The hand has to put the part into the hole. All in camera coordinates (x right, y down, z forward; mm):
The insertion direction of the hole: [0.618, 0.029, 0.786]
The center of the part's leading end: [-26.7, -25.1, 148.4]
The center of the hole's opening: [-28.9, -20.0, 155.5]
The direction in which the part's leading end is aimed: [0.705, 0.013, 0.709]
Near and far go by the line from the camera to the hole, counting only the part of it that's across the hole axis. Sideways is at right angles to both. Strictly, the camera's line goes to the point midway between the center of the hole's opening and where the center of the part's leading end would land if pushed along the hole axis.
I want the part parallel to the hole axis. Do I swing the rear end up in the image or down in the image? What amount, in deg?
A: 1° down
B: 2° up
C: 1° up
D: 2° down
B
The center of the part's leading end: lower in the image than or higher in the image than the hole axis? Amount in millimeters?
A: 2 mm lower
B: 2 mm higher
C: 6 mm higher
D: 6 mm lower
C
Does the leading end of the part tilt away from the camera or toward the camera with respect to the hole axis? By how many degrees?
toward, 6°
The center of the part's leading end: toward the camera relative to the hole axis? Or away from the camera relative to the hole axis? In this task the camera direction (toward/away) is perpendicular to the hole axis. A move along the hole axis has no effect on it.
toward
